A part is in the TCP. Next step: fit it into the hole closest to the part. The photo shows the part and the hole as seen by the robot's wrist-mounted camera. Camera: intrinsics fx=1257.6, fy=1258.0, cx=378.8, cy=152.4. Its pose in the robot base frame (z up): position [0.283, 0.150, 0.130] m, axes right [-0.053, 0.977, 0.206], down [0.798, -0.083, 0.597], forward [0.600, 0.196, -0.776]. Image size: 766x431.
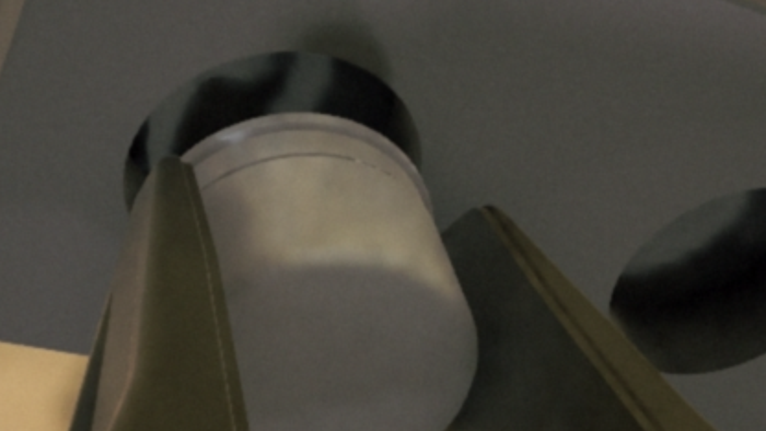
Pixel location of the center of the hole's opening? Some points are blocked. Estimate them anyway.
[275, 178]

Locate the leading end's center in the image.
[287, 236]

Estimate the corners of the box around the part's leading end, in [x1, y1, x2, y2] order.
[138, 111, 430, 348]

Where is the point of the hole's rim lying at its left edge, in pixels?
[127, 212]

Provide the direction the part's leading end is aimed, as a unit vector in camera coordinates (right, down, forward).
[-0.19, -0.54, 0.82]

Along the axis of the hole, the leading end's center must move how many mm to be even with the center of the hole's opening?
6.1 mm

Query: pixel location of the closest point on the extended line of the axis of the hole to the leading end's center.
[283, 213]

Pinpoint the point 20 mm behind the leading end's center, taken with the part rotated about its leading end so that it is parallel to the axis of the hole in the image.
[318, 371]

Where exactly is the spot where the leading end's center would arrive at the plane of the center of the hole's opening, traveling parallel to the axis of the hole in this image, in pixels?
[279, 201]

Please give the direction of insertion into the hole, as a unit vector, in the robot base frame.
[0.00, 0.00, -1.00]

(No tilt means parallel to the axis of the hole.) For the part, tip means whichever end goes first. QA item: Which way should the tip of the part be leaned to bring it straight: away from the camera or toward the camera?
The tip should be leaned 4.1° toward the camera.

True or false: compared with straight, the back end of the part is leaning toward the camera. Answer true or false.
true

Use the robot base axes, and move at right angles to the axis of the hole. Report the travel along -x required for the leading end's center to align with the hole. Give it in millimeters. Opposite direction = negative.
+3.4

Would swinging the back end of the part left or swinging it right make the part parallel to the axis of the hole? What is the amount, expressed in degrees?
right, 0.2°

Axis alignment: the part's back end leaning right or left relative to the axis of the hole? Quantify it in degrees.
left, 0.2°

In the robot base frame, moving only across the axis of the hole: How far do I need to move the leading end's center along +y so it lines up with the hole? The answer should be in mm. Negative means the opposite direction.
-0.4

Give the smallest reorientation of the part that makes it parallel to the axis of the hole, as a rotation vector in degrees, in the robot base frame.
[-1, 4, 0]

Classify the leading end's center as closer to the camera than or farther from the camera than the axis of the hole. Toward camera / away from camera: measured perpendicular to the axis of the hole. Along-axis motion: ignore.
farther

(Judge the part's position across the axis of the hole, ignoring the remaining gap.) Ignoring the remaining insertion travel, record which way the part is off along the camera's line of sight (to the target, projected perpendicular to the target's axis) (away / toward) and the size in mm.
Away, 3.4 mm

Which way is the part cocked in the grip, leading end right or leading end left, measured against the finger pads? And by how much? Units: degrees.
right, 0.4°

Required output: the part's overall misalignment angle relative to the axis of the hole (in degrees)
4.1°
